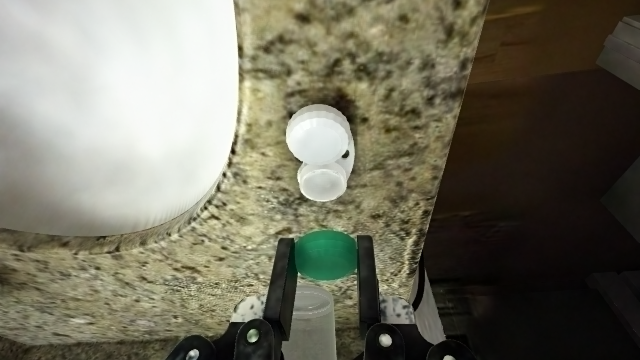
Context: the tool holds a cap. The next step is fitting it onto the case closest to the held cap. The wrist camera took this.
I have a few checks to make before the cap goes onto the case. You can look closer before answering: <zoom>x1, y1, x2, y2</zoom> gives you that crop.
<zoom>250, 130, 400, 280</zoom>
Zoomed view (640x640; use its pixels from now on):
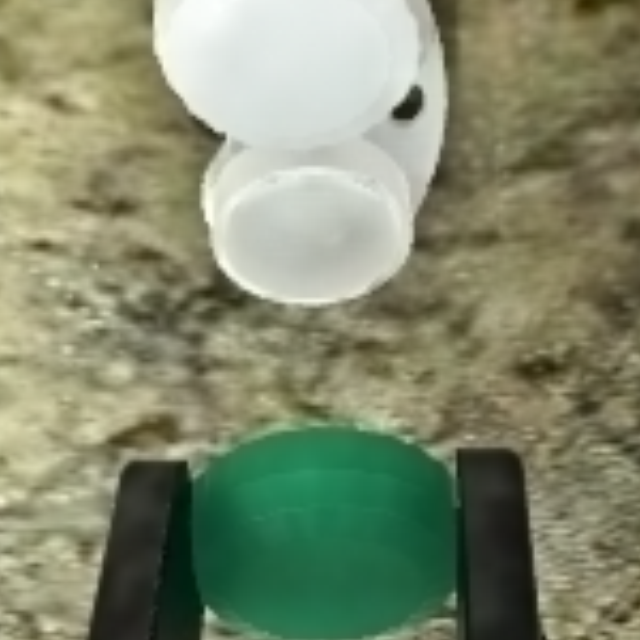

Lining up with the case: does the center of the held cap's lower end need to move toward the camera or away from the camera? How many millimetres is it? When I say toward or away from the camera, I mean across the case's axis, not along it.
toward, 4.6 mm

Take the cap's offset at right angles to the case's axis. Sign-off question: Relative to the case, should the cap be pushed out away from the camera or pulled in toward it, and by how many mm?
In toward the camera, 4.6 mm

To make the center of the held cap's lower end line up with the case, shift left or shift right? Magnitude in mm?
left, 0.2 mm

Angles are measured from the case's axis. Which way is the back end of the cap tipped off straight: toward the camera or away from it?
The back end is tipped toward the camera.

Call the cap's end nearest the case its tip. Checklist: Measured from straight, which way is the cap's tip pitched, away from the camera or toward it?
The tip is pitched 3° away from the camera.

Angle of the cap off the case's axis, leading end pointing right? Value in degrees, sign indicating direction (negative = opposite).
0

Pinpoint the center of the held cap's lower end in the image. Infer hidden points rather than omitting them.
[323, 510]

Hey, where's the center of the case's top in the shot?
[312, 241]

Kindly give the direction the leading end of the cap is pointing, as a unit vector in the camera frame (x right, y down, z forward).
[-0.01, -0.68, 0.74]

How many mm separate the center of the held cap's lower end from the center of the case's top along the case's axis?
37.7 mm

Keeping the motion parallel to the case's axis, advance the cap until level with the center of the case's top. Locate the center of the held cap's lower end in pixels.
[314, 264]
